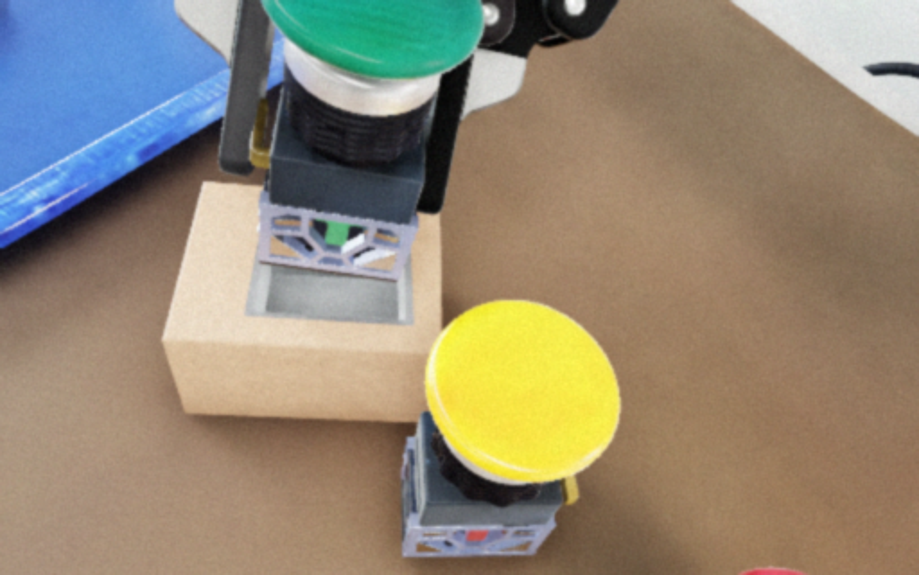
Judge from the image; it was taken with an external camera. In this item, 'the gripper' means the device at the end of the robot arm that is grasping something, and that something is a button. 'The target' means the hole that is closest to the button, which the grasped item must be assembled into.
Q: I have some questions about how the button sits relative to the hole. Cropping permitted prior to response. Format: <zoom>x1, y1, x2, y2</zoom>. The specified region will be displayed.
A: <zoom>150, 0, 650, 500</zoom>
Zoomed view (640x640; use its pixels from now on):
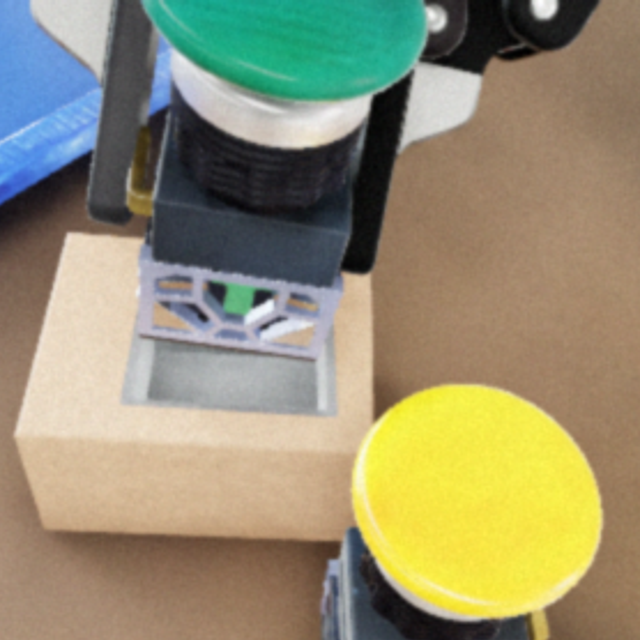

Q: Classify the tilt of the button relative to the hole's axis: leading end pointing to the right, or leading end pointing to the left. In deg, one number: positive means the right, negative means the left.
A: -6

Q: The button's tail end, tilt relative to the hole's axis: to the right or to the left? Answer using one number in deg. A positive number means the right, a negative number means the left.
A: +6

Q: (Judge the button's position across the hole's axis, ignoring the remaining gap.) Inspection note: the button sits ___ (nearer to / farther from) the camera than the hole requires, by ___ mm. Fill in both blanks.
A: Farther from, 2.4 mm

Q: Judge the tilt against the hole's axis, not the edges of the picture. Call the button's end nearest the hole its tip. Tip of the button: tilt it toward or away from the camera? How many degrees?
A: Toward, 6°

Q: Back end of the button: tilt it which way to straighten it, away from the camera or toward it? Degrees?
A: Away from the camera, 6°
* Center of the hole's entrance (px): [235, 351]
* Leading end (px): [234, 306]
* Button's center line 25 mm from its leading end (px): [249, 227]
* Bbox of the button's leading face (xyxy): [137, 249, 321, 364]
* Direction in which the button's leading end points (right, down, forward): [-0.26, 0.51, 0.82]
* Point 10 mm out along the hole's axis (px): [236, 321]
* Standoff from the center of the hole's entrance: 12.0 mm
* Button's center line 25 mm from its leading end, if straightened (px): [236, 216]
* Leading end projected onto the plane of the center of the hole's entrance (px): [233, 343]
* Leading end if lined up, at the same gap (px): [236, 315]
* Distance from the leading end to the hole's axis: 2.4 mm
